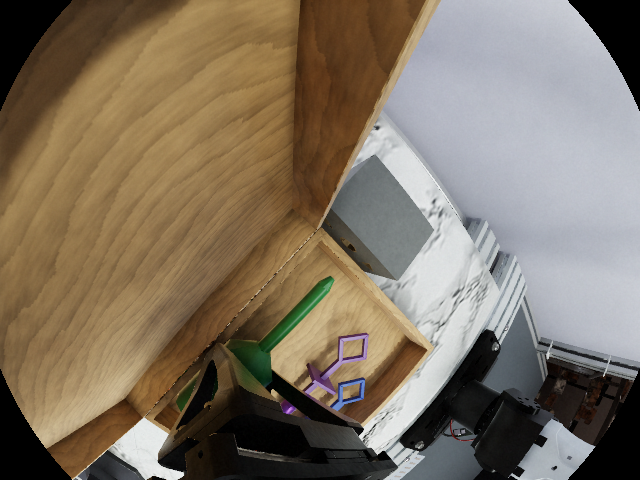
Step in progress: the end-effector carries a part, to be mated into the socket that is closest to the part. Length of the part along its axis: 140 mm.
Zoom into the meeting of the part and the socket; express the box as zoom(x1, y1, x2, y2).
zoom(290, 230, 410, 350)
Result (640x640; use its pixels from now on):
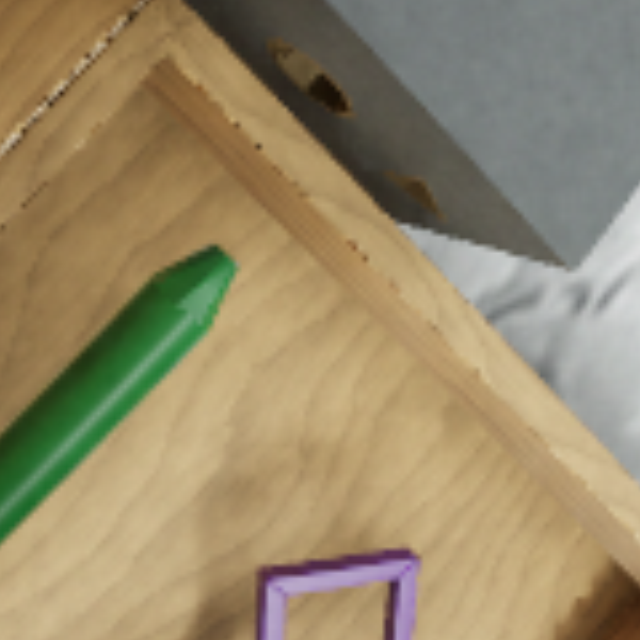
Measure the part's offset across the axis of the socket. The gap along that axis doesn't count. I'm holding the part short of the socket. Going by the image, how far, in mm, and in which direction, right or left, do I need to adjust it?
6.1 mm, left
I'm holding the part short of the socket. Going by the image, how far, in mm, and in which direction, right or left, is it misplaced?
6.1 mm, right
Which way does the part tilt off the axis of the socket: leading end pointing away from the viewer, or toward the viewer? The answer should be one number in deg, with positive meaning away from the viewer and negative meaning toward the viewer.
-5
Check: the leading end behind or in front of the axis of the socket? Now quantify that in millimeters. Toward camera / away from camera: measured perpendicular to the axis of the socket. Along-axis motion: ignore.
Can't tell exactly from this view: somewhere between 9.0 mm in front and 2.0 mm behind. I'd look again from closer, or from another side.
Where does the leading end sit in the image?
(226, 253)
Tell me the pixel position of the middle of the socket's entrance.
(310, 79)
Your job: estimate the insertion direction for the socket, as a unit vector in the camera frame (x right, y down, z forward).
[0.66, -0.72, 0.20]
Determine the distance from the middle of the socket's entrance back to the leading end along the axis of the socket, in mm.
22.5 mm
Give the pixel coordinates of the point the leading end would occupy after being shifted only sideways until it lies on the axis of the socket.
(185, 220)
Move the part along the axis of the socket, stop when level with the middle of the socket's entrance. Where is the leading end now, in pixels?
(353, 108)
